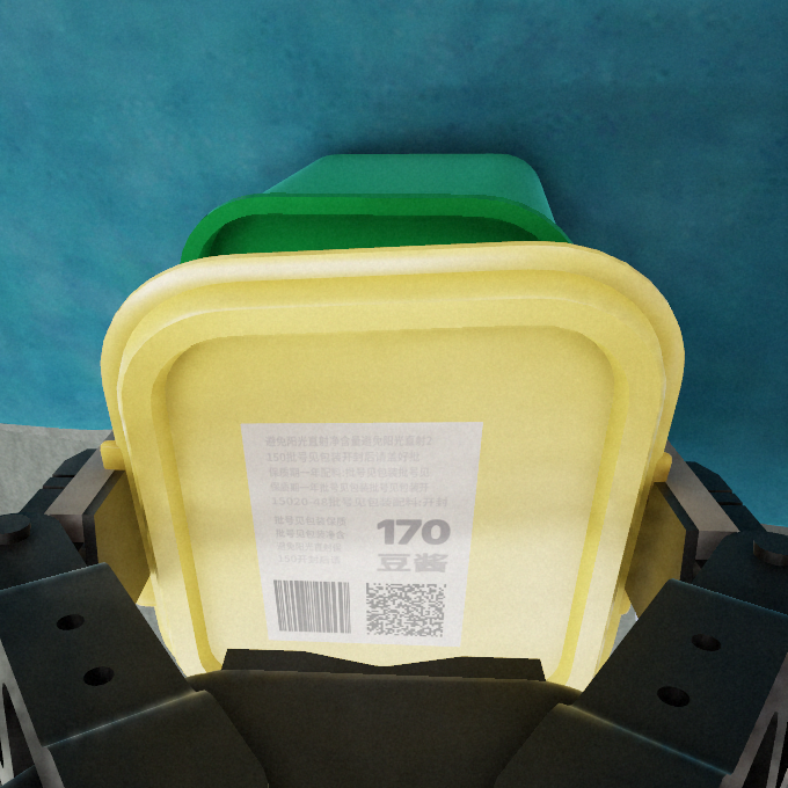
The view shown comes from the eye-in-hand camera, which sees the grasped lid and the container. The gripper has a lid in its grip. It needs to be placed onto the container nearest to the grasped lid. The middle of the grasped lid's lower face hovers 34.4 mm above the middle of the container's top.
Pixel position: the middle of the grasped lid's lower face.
(381, 519)

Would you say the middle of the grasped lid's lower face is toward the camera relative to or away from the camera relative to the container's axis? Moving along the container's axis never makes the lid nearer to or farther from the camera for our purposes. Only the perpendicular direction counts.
toward

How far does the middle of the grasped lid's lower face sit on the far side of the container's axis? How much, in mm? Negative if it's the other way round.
-10.5

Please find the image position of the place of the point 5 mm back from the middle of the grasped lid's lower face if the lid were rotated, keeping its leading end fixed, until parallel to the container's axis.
(374, 542)

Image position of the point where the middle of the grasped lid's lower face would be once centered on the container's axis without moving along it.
(331, 554)

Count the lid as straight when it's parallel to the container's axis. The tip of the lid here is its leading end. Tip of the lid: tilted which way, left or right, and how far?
11.0° to the left

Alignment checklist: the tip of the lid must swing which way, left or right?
right

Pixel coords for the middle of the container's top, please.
(374, 427)

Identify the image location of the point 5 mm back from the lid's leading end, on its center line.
(380, 545)

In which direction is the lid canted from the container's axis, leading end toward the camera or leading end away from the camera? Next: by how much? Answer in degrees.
toward, 2.8 degrees

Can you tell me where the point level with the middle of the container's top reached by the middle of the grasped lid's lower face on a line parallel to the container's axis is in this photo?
(417, 393)

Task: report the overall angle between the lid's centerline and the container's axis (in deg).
11.3 degrees
